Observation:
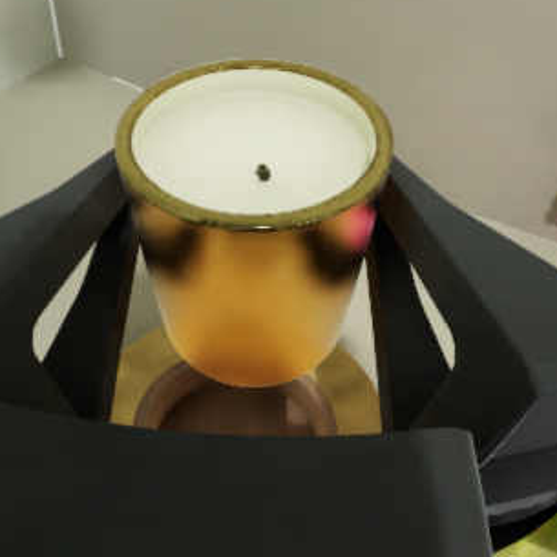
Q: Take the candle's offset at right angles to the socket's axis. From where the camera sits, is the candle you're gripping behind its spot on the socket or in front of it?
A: Behind

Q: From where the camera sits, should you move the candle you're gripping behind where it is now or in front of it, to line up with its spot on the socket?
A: In front

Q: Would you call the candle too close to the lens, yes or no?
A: No

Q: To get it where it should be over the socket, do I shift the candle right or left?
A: left

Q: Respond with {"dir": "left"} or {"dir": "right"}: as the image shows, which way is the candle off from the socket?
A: {"dir": "right"}

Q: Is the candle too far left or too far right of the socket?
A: right
